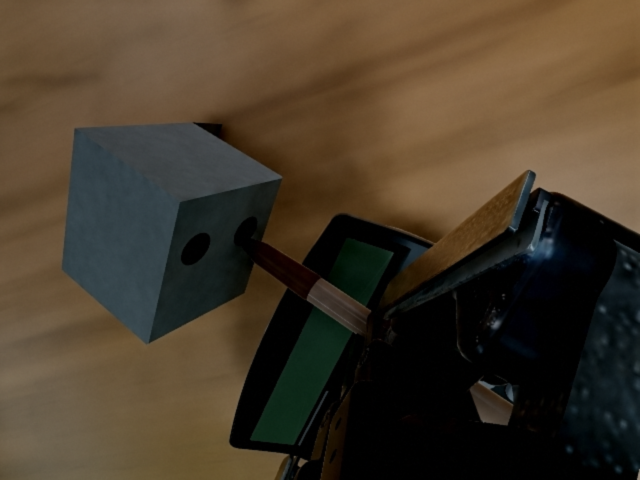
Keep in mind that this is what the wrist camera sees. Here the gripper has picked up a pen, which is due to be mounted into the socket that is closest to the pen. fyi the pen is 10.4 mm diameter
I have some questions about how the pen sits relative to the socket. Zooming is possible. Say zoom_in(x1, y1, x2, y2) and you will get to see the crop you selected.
zoom_in(200, 180, 320, 300)
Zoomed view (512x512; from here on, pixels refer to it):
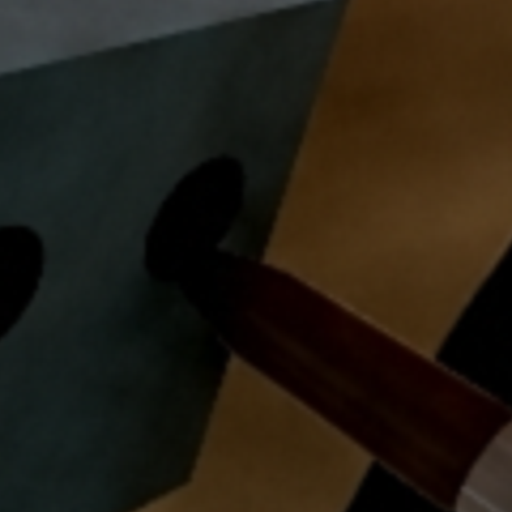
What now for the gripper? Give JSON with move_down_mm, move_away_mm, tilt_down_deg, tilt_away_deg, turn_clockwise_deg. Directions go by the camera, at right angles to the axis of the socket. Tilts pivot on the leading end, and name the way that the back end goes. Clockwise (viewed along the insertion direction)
{"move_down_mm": -3.6, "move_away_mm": 0.3, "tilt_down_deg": 1, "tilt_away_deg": -4, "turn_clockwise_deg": 0}
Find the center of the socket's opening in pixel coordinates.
x=195, y=219
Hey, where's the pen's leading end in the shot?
x=177, y=256
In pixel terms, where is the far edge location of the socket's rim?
x=223, y=239
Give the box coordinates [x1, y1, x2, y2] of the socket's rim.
[145, 155, 244, 281]
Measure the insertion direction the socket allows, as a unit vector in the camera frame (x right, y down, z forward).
[-0.79, -0.51, 0.34]
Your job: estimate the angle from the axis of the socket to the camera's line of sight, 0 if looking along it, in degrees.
61.7°
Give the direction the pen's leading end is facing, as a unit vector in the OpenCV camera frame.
[-0.81, -0.52, 0.27]
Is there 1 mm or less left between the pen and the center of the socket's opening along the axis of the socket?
Yes
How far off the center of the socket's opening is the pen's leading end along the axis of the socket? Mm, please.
0.8 mm
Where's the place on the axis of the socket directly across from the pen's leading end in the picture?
x=202, y=223
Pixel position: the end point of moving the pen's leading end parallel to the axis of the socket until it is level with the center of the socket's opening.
x=170, y=251
